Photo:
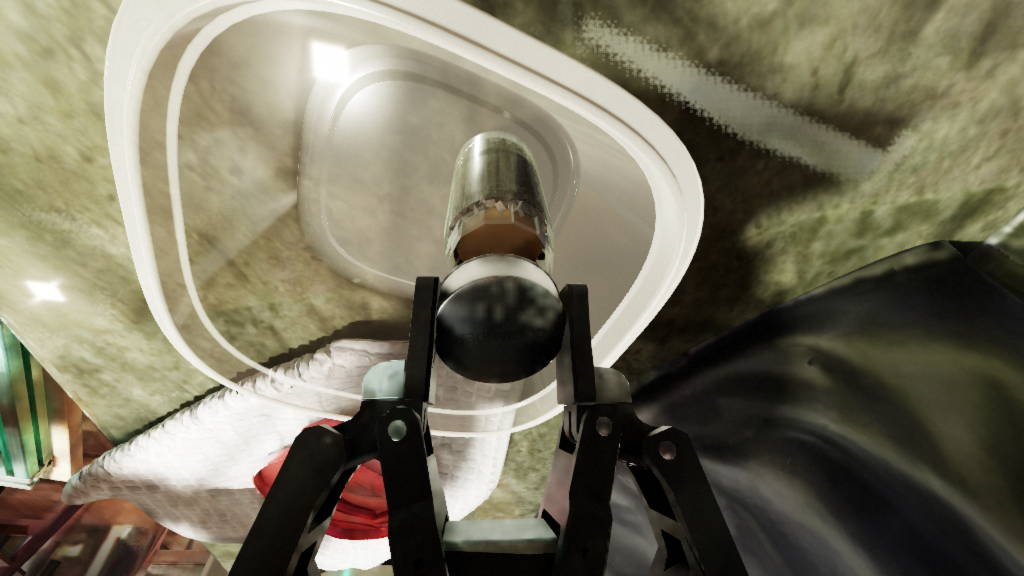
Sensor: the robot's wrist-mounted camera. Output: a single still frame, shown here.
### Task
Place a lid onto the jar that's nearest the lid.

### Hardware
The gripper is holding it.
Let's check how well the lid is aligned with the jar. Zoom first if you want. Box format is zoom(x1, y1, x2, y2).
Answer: zoom(390, 160, 600, 370)
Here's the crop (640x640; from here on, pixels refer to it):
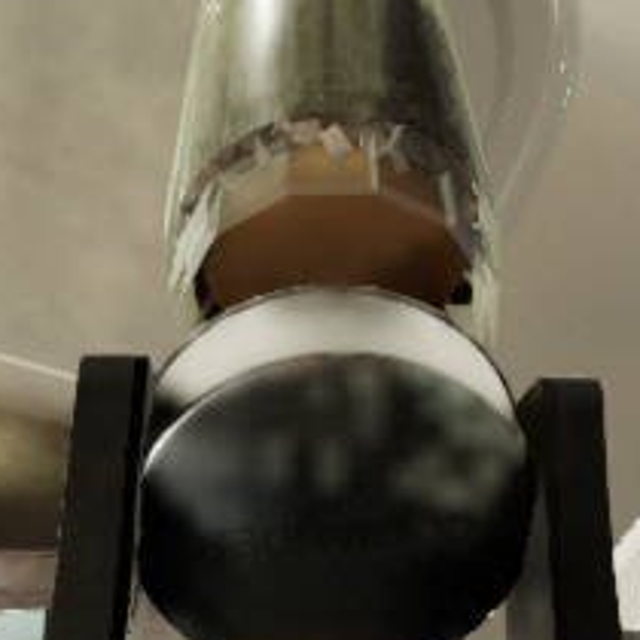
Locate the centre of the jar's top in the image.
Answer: x=336, y=326
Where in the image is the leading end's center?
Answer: x=328, y=457
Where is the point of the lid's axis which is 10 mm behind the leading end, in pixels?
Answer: x=332, y=508
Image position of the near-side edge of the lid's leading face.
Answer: x=319, y=281
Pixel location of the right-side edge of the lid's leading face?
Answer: x=520, y=446
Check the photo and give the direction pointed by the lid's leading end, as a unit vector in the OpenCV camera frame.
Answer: [-0.08, -0.51, 0.86]
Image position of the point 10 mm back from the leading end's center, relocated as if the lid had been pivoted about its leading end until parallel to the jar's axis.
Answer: x=330, y=519
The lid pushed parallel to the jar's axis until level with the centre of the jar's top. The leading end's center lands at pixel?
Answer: x=326, y=412
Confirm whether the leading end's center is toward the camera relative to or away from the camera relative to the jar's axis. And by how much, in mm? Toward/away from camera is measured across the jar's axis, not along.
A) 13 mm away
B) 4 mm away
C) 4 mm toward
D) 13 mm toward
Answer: A
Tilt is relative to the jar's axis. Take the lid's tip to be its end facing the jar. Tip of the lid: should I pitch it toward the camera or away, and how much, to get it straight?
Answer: Toward, 9°
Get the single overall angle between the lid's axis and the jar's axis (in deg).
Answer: 9
